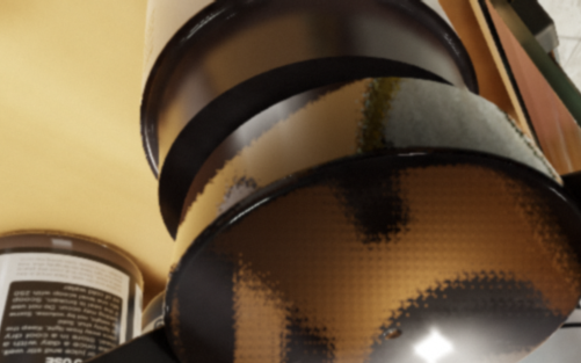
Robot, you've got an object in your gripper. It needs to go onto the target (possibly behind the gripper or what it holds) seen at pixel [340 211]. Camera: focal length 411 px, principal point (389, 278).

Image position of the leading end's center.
(375, 255)

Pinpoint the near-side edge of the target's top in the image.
(293, 61)

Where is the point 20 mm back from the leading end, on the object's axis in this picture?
(389, 317)

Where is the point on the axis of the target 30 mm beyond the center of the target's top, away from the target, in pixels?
(365, 312)

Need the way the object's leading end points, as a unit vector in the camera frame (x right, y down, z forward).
[-0.18, -0.75, 0.63]

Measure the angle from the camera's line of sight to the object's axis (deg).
47.3 deg

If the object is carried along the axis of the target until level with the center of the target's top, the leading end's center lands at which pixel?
(365, 220)

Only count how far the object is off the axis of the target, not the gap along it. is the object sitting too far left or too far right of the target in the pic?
too far right

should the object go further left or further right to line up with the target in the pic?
further left

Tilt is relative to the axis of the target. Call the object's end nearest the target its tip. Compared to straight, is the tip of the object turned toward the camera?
No

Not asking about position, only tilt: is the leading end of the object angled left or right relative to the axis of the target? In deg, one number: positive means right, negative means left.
2.8

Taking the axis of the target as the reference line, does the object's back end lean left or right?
Left

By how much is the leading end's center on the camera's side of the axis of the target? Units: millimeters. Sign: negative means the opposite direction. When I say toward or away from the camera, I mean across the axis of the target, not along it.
-6.6

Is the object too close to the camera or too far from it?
Too far
